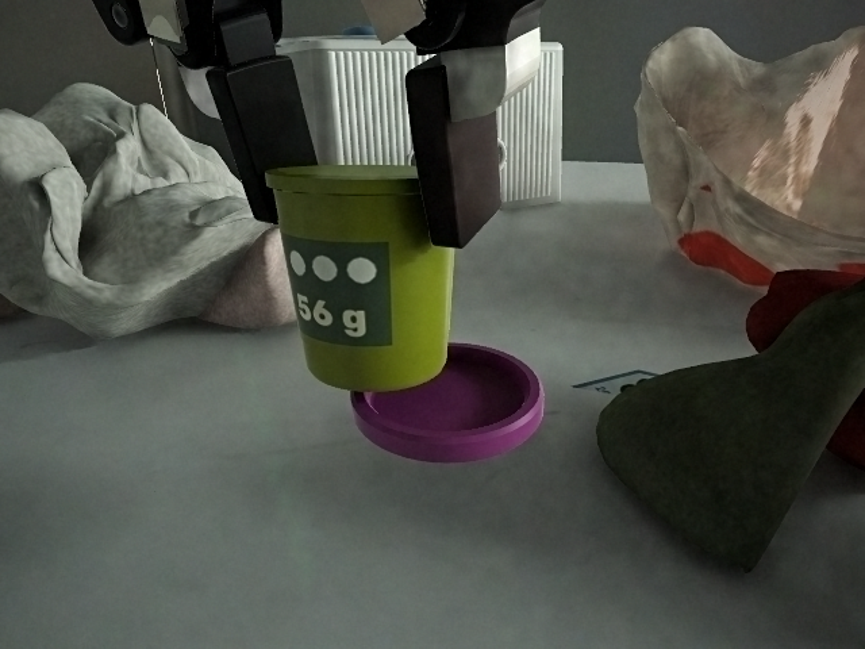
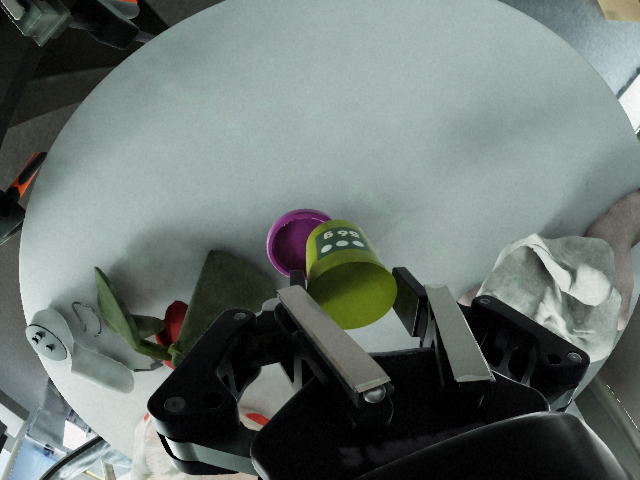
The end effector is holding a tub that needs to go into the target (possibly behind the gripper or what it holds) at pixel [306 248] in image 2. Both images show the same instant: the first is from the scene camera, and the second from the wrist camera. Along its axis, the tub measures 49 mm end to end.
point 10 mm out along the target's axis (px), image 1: [446, 348]
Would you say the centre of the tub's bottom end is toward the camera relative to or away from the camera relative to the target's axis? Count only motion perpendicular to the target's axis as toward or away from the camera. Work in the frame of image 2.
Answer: toward
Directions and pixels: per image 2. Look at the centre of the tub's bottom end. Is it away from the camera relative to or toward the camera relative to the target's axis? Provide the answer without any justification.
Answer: toward
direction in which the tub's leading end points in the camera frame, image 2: [-0.09, -0.54, 0.83]
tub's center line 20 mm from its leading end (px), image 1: [375, 290]
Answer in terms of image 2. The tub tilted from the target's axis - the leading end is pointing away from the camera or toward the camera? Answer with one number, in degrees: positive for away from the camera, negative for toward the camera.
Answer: -4.7
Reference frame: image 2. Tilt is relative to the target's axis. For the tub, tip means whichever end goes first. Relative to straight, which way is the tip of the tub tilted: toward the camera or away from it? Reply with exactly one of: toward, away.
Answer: toward
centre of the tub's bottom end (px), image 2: [336, 244]
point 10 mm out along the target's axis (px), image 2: [306, 257]
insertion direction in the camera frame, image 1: [0.02, 0.91, 0.40]
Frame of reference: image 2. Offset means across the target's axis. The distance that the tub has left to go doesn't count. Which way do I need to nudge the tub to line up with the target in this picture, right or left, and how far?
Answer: Left, 19.0 mm
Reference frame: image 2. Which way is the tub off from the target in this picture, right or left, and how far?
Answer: Right, 19.0 mm
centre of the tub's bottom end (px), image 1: [377, 362]
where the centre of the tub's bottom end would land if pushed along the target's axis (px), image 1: [378, 374]
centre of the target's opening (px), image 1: [446, 382]
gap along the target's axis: 3.7 mm
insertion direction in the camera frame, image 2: [-0.07, -0.47, 0.88]
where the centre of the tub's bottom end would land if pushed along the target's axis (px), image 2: [335, 241]
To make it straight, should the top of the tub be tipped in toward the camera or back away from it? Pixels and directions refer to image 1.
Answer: It should be tipped 4.4 degrees in toward the camera.
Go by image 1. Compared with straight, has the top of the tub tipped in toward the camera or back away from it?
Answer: It has tipped 4.4 degrees back away from the camera.
